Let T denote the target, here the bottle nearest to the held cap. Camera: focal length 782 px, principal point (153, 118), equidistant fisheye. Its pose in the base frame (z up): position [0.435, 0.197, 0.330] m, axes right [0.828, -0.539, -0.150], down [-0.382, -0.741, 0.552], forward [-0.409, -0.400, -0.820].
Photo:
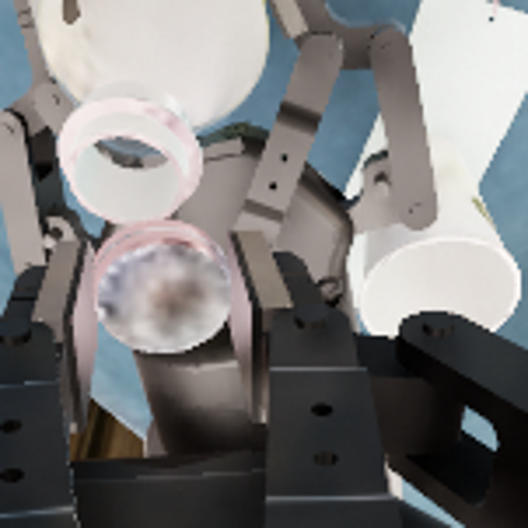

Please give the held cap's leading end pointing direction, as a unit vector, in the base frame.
[-0.25, -0.08, -0.97]
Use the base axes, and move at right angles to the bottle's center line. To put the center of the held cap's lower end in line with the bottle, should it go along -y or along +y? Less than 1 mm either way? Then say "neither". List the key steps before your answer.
Move right ≈ -11.7 mm, along [0.72, -0.69, 0.00]
Move to the far side ≈ -14.3 mm, along [-0.69, -0.72, 0.00]
y: -11.7 × -0.69 + -14.3 × -0.72 = 18.4 mm
So: +y
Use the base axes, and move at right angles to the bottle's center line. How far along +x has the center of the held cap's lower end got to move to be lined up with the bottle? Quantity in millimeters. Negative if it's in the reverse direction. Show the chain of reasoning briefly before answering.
Move right ≈ -11.7 mm, along [0.72, -0.69, 0.00]
Move to the far side ≈ -14.3 mm, along [-0.69, -0.72, 0.00]
x: -11.7 × 0.72 + -14.3 × -0.69 = 1.4 mm
So: 1.4
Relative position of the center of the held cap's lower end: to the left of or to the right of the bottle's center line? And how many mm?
Right, 11.7 mm
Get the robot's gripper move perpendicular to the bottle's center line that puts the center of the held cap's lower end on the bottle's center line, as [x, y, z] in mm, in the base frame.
[1.4, 18.4, 0.0]
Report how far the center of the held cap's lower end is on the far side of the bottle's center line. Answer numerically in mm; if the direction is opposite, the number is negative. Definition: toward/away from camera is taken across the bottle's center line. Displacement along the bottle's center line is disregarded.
14.3
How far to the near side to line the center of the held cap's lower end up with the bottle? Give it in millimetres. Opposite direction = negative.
14.3
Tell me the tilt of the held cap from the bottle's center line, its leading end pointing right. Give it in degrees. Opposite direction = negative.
-7
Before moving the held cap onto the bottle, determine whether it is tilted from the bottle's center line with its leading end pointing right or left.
Left
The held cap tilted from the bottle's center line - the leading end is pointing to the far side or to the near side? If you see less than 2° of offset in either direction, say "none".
Far side
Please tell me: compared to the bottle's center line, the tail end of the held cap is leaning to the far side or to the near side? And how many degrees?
Near side, 13°
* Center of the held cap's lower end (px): (160, 278)
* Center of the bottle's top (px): (125, 180)
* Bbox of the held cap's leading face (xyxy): [91, 218, 228, 331]
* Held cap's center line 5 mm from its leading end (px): (160, 291)
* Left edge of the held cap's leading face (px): (92, 266)
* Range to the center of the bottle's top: 16.0 cm
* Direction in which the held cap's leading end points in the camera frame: [-0.01, -0.38, 0.93]
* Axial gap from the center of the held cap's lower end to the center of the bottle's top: 10.7 mm
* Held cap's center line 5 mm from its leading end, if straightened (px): (156, 295)
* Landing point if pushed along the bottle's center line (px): (167, 243)
